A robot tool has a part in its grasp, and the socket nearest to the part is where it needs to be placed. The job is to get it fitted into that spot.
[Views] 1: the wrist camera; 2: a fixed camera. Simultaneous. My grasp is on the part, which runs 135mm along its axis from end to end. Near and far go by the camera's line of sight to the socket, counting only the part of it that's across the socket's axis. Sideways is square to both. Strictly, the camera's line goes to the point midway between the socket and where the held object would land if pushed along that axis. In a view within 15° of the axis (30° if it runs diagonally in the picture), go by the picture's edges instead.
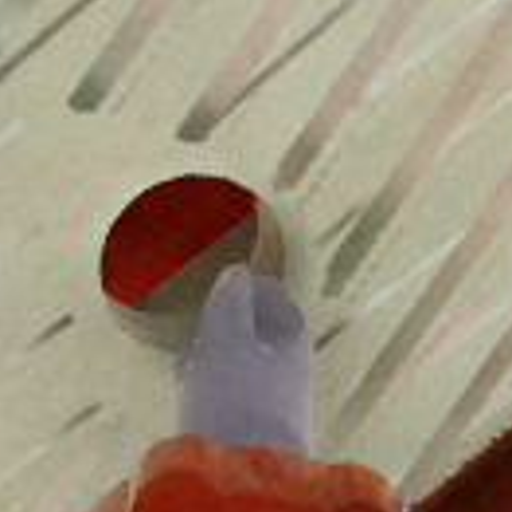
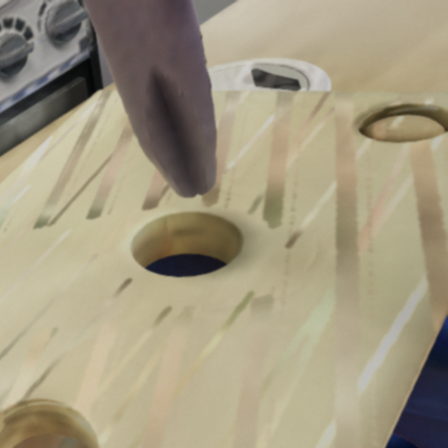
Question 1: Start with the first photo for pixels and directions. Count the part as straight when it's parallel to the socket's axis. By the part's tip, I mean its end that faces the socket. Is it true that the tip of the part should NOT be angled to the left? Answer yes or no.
no

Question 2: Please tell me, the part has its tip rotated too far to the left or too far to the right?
Too far to the right.

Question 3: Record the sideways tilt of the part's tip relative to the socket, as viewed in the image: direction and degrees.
Right, 13°

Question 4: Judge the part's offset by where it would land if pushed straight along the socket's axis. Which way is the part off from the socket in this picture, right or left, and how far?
Right, 2.2 mm

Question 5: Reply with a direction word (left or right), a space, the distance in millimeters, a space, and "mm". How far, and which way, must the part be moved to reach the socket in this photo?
left 2.2 mm
